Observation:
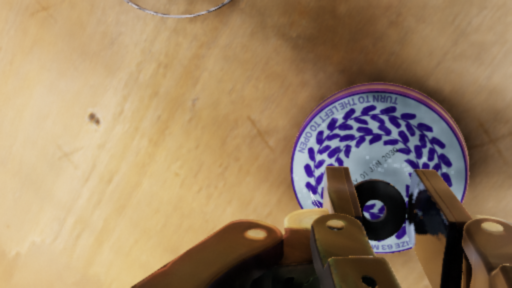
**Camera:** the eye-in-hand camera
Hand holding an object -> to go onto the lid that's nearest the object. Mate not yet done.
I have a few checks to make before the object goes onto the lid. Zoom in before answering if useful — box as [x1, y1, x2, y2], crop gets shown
[210, 8, 490, 288]
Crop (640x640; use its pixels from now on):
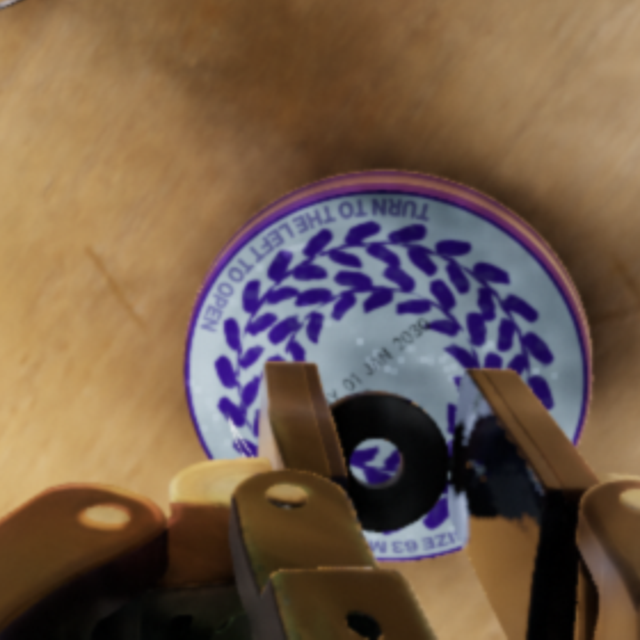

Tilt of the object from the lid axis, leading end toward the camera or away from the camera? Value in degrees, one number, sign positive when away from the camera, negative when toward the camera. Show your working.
Leading end at (373, 459)
10 mm back along its center line: (386, 481)
If it were straight, that would be at (370, 489)
The difference has a component of 9.0 px toward the camera
At about 7.08 px/mm, that's 9.0 / 7.08 = 1.3 mm
Its rear end leans asin(1.3 / 10) = 7° that way, so its leading end points away from the camera
So: +7
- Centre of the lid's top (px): (377, 378)
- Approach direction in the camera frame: [0.24, -0.28, 0.93]
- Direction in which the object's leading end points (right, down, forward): [0.05, -0.17, 0.98]
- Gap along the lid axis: 34.5 mm
